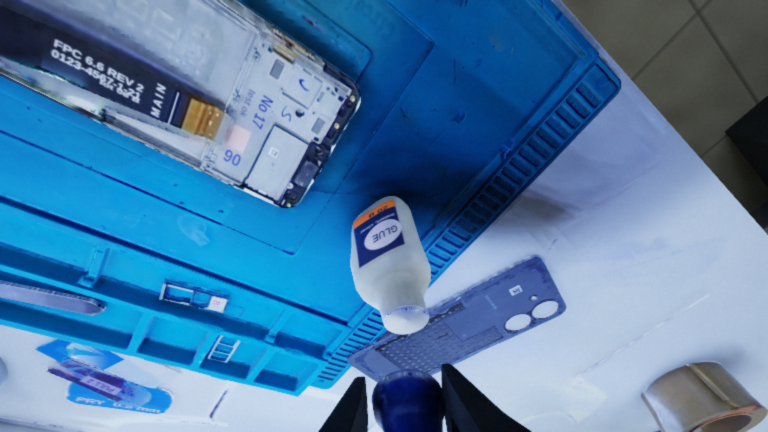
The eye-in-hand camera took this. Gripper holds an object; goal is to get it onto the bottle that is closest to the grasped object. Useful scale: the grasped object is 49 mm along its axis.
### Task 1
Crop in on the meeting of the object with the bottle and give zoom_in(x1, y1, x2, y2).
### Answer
zoom_in(280, 212, 500, 432)
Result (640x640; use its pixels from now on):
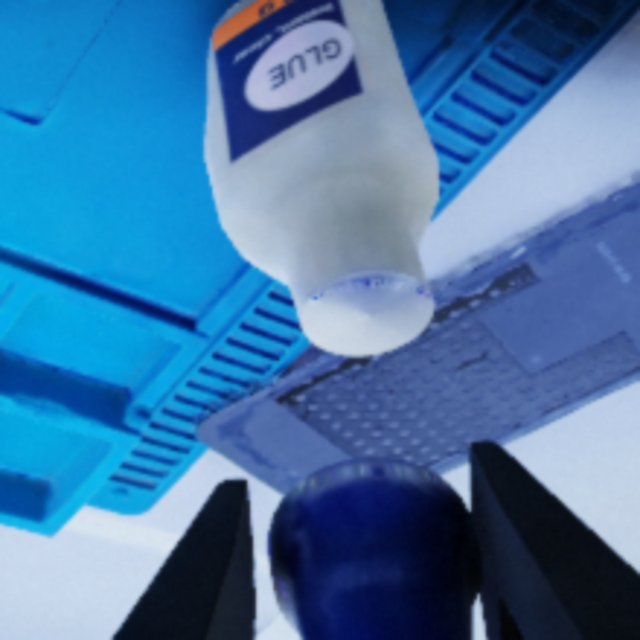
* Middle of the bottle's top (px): (367, 316)
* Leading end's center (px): (369, 534)
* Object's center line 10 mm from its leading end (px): (383, 614)
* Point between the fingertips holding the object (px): (360, 507)
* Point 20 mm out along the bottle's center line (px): (395, 460)
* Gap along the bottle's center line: 25.1 mm
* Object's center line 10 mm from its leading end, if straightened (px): (385, 634)
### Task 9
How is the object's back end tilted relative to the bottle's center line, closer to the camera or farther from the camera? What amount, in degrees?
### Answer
Closer, 18°
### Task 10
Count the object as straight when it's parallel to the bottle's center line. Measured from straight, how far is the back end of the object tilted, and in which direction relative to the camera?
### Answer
18°, toward the camera
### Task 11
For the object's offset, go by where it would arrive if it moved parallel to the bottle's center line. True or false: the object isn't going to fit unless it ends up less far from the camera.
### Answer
True
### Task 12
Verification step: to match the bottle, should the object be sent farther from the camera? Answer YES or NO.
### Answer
NO
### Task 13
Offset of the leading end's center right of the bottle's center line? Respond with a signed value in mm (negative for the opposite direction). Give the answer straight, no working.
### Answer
-4.3
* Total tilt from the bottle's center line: 18°
